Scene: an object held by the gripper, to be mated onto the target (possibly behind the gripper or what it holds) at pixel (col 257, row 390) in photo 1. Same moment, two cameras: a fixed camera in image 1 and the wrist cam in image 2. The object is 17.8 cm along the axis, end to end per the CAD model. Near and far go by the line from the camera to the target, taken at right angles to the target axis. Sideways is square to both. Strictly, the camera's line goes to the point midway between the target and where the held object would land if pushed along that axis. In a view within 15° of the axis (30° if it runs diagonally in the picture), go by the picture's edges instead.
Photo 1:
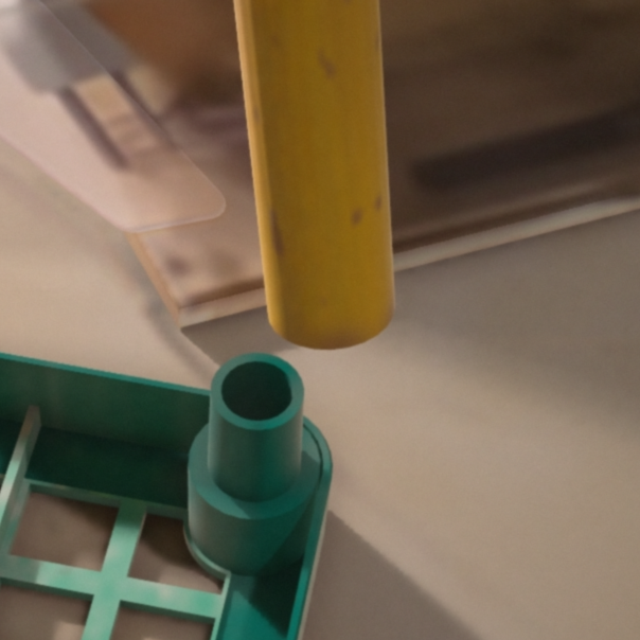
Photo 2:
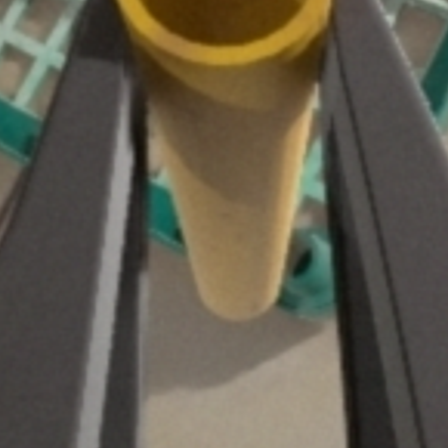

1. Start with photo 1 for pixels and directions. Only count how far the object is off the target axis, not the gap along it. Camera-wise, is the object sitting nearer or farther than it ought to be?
nearer
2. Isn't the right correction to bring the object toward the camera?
No
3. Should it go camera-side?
No.
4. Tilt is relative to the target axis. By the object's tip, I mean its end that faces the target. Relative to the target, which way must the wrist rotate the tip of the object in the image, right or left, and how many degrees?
Left, 7 degrees
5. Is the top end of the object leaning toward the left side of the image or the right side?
Left side
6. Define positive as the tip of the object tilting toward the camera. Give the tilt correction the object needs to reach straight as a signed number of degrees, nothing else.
-14
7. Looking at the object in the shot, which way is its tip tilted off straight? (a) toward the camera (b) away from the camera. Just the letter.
a
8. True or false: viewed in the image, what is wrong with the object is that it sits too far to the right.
True
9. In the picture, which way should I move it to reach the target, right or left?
left
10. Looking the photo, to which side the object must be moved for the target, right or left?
Left
